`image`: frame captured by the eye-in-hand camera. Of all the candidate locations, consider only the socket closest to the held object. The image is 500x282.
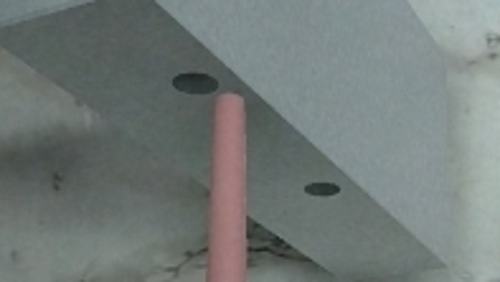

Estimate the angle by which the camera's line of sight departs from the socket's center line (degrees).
63
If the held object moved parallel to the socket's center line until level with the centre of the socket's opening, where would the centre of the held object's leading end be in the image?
(229, 79)
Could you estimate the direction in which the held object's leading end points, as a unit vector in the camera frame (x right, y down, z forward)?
[0.00, -0.97, 0.22]
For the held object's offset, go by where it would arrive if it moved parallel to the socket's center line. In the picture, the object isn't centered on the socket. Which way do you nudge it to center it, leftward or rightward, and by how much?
Leftward, 5.2 mm
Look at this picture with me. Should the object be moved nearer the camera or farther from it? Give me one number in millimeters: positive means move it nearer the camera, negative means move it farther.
-2.1 mm
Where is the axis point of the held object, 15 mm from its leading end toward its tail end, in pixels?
(227, 189)
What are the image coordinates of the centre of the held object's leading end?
(229, 97)
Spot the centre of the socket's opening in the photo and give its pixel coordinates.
(195, 83)
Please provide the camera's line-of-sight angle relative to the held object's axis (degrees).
63
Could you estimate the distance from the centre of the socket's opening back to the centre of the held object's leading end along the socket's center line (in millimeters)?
3.0
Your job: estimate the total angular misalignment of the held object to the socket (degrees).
1
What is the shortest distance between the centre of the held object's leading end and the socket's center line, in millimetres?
5.6
